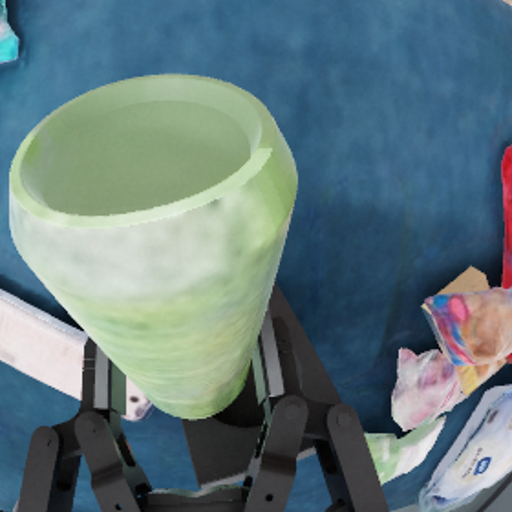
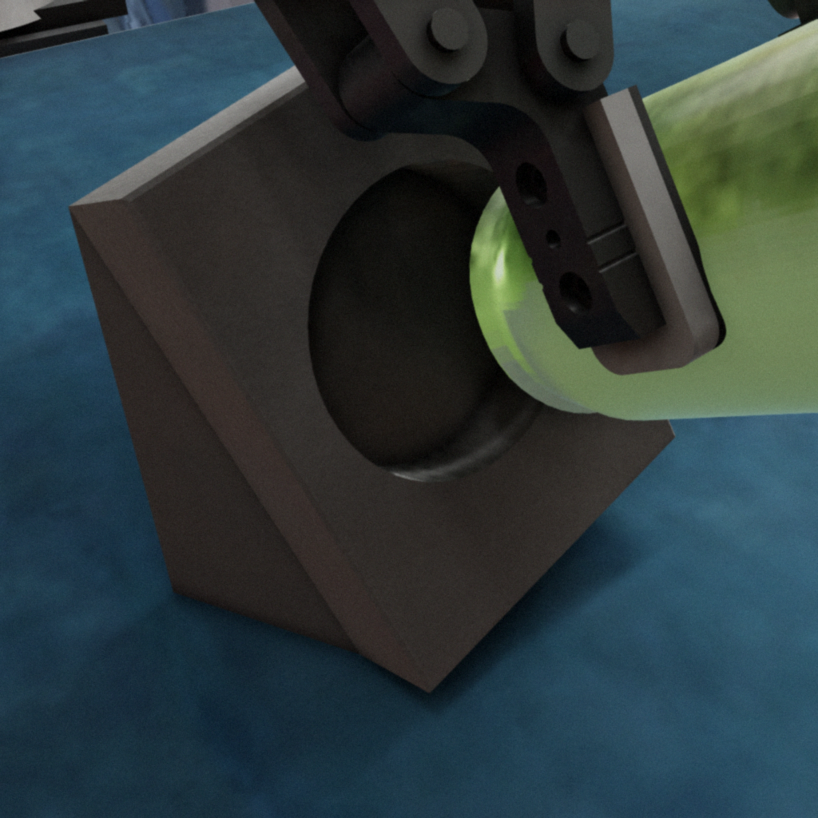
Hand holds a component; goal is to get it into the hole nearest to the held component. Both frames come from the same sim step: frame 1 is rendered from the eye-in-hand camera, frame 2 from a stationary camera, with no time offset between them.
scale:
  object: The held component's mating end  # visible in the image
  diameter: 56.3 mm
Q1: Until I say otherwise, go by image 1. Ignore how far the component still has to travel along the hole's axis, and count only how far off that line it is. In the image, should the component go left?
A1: No
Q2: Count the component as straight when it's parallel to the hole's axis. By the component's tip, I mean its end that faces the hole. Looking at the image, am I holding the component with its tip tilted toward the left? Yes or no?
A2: Yes
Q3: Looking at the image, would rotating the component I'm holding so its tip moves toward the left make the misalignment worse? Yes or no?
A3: Yes
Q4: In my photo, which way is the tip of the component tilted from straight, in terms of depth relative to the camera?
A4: Away from the camera
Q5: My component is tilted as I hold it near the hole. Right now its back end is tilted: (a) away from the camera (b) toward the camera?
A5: b
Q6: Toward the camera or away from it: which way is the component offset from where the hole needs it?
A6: Away
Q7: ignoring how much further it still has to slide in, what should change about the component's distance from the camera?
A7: make it closer
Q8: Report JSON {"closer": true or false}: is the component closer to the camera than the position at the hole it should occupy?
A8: {"closer": false}
